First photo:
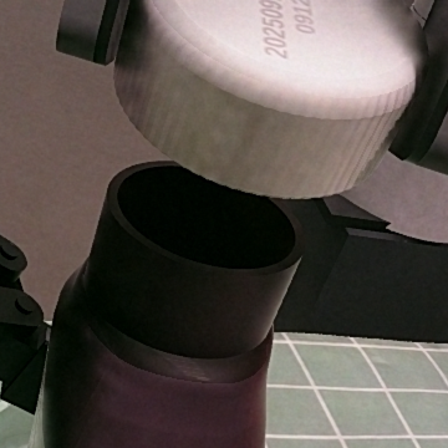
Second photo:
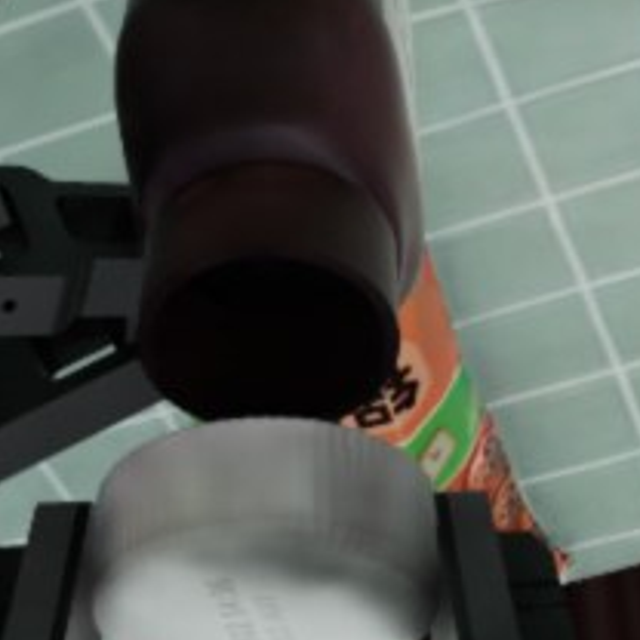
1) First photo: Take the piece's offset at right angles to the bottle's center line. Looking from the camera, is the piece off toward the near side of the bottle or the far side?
Near side

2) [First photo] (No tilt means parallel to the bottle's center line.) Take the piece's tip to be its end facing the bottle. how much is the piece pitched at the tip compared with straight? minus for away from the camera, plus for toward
-12°

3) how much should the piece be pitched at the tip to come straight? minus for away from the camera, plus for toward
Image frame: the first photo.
+12°
